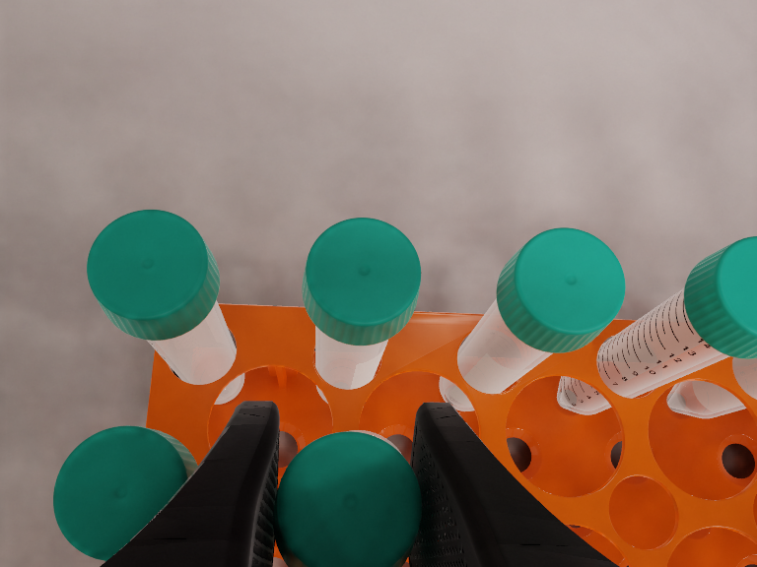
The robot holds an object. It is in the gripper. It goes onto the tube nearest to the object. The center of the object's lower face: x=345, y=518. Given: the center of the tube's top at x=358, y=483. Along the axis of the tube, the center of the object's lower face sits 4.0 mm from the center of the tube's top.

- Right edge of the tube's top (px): x=411, y=483
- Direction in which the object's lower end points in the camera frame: [-0.09, 0.48, 0.87]
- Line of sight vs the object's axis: 12°
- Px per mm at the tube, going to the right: 6.4
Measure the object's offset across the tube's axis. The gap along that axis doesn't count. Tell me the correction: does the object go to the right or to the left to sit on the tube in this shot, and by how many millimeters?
To the right, 2.0 millimeters
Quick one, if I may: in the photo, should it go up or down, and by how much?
Up, 5.3 mm
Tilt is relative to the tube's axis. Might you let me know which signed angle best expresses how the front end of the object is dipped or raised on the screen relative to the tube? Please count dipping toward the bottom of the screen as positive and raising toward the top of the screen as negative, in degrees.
+10°
